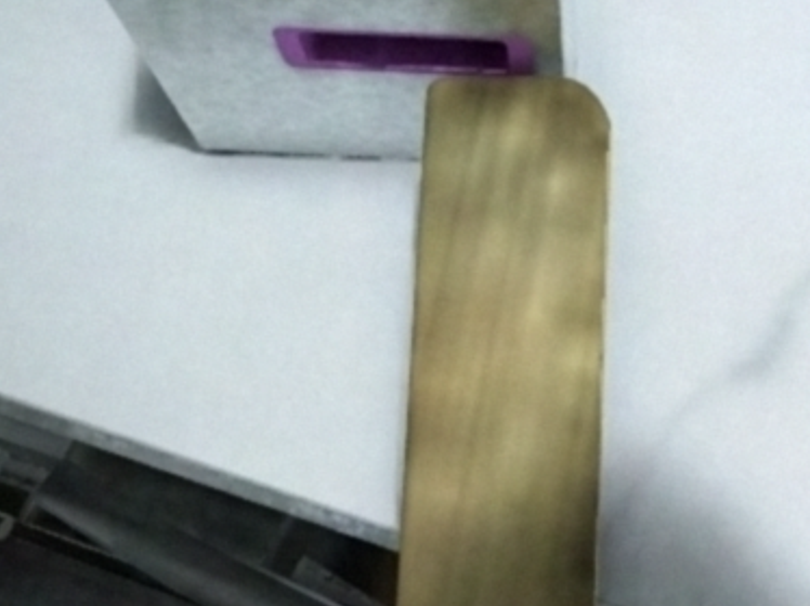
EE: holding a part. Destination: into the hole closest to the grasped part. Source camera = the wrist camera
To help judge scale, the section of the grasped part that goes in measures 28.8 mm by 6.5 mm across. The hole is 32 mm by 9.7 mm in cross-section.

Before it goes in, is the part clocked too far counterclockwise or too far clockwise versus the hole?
clockwise

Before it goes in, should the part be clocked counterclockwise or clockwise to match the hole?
counterclockwise

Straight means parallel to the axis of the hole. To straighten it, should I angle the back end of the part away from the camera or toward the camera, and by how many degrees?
Away from the camera, 5.3 degrees

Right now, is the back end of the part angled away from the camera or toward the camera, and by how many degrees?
Toward the camera, 5.3 degrees

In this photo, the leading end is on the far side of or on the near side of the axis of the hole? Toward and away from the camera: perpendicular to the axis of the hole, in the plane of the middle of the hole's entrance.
Far side

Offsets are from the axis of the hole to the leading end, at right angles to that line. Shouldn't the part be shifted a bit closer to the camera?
Yes

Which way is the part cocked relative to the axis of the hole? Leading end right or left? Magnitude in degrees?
Left, 0.5 degrees
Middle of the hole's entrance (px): (405, 53)
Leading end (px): (523, 82)
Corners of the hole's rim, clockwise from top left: (295, 31), (506, 41), (510, 73), (309, 64)
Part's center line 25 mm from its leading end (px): (513, 221)
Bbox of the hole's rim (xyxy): [295, 31, 510, 73]
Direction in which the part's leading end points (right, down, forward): [0.01, -0.87, 0.49]
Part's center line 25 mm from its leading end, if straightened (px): (510, 227)
